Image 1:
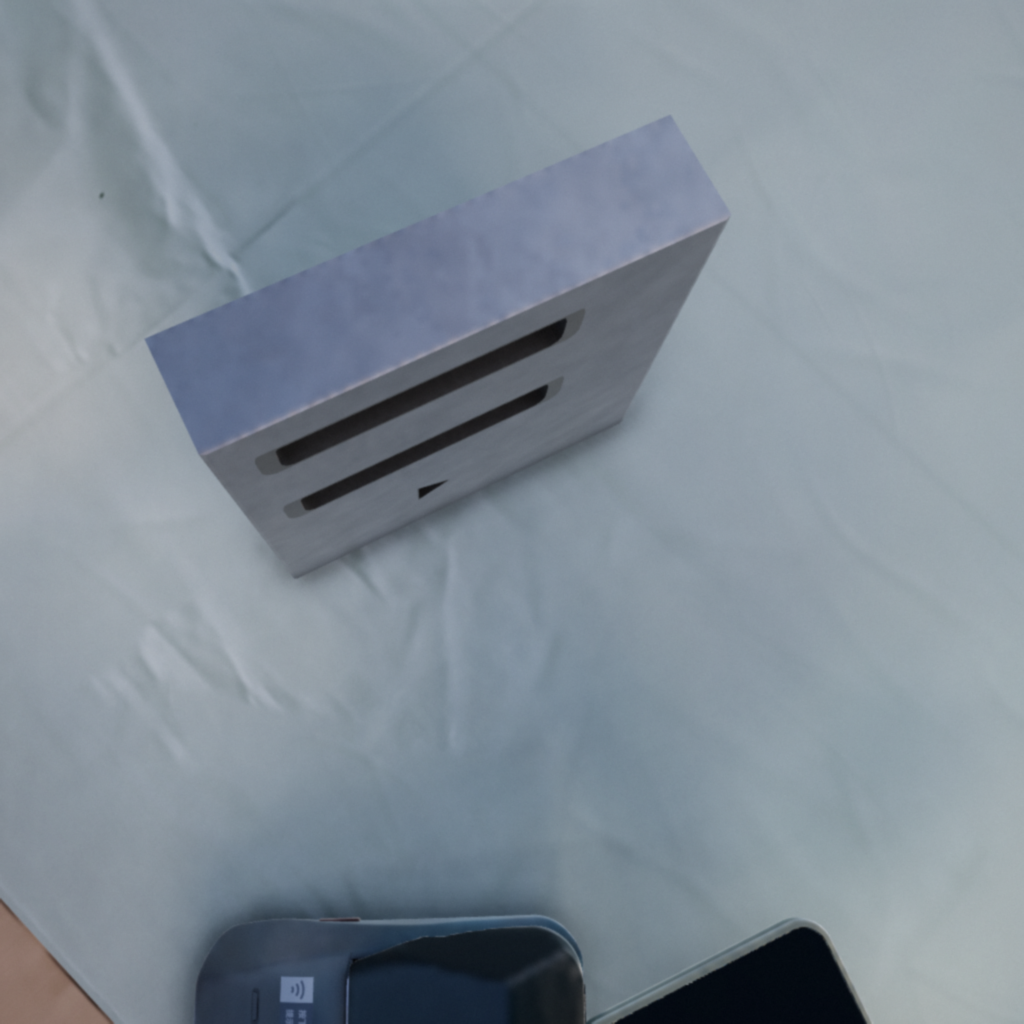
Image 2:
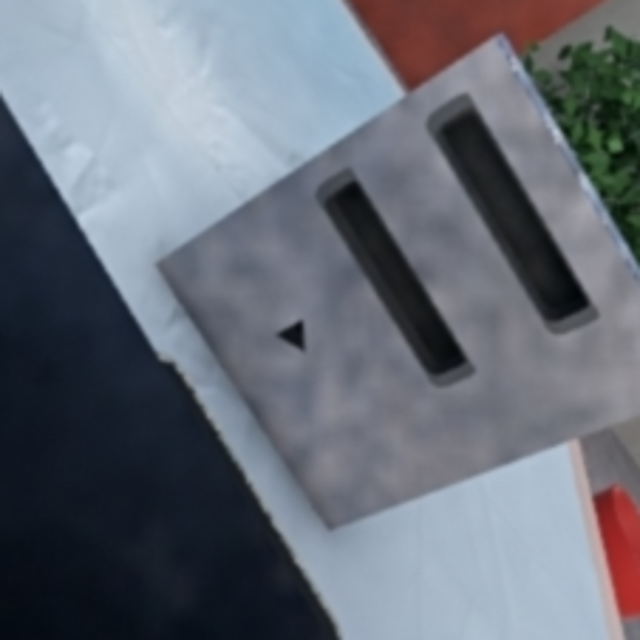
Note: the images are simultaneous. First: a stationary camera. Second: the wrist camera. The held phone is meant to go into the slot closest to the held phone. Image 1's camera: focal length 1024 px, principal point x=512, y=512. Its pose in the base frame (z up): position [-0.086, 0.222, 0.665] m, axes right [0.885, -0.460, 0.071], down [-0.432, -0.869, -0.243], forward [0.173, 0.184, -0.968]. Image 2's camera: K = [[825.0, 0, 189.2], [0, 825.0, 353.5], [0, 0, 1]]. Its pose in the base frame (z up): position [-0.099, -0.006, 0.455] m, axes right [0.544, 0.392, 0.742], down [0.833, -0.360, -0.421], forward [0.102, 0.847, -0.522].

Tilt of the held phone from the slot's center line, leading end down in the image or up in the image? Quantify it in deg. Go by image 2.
4 degrees down
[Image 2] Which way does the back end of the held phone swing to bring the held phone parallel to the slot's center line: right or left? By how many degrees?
0 degrees
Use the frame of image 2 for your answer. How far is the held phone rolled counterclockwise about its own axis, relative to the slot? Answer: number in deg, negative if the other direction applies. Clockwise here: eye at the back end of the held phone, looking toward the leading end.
0
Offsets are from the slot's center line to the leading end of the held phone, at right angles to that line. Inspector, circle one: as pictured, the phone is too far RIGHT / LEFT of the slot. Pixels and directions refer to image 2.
Left
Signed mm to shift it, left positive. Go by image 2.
-1.6 mm
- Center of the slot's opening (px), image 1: x=427, y=448
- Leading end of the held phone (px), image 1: x=691, y=968
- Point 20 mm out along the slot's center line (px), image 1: x=456, y=503
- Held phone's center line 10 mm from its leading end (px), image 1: x=707, y=1003
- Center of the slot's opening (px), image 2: x=394, y=281
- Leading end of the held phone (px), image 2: x=245, y=501
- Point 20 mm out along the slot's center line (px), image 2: x=384, y=297
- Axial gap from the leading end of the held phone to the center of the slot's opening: 170.6 mm
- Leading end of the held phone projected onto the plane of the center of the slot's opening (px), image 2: x=390, y=280
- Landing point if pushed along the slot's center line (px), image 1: x=423, y=450
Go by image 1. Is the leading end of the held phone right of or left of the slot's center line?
Left
